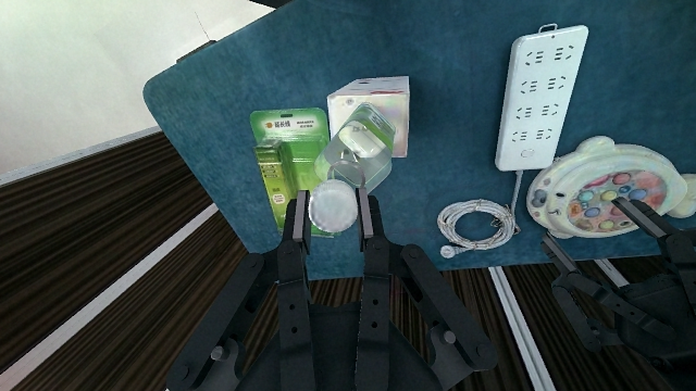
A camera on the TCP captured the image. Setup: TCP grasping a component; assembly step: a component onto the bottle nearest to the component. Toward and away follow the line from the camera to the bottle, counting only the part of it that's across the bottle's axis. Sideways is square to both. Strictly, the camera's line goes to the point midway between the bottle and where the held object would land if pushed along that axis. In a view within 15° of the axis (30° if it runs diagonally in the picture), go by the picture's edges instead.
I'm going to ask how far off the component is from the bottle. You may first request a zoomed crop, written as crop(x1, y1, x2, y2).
crop(270, 120, 380, 230)
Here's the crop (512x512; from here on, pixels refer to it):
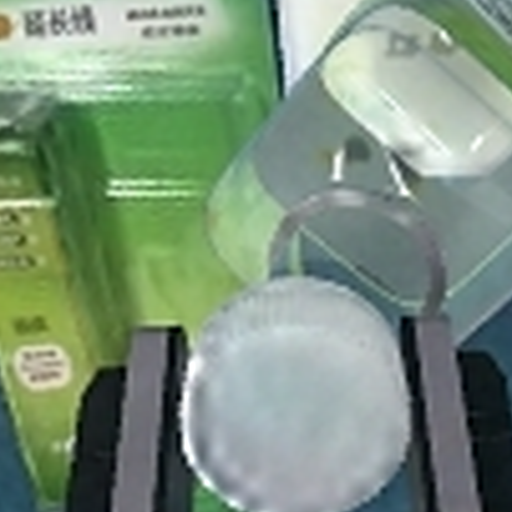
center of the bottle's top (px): (355, 275)
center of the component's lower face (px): (296, 373)
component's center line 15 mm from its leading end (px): (296, 422)
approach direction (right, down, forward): [0.20, -0.52, 0.83]
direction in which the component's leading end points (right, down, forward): [-0.05, -0.44, 0.90]
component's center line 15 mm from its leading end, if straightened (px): (269, 431)
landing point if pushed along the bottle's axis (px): (342, 275)

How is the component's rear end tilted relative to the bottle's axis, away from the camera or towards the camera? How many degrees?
towards, 11 degrees

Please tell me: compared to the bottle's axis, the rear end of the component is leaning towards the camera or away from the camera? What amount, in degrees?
towards, 11 degrees

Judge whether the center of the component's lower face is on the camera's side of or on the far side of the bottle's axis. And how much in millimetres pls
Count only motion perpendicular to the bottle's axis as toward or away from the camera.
far side, 1.2 mm

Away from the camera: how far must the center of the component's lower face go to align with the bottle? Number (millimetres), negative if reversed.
-1.2

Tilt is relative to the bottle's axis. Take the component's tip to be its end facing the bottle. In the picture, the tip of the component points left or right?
left

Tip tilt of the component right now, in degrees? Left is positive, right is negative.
+11°
